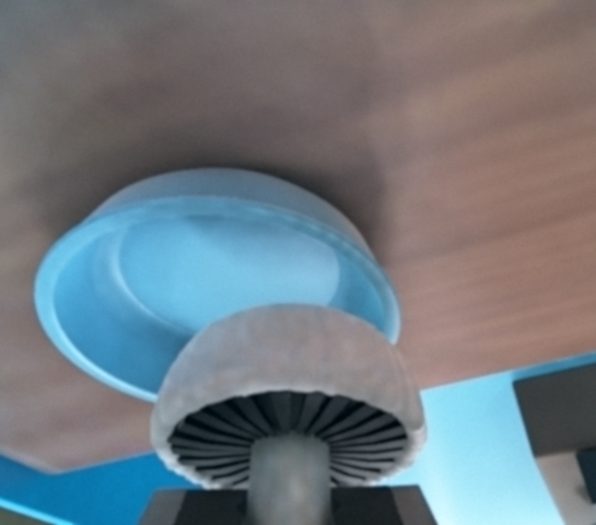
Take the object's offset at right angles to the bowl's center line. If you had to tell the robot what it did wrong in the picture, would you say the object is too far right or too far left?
I'd say it's too far right.
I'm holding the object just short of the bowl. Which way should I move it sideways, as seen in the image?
Left.
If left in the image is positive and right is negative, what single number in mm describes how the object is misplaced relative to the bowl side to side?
-13.6 mm
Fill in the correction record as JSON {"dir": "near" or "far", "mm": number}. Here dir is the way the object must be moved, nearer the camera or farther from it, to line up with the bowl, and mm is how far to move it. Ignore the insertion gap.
{"dir": "far", "mm": 6.1}
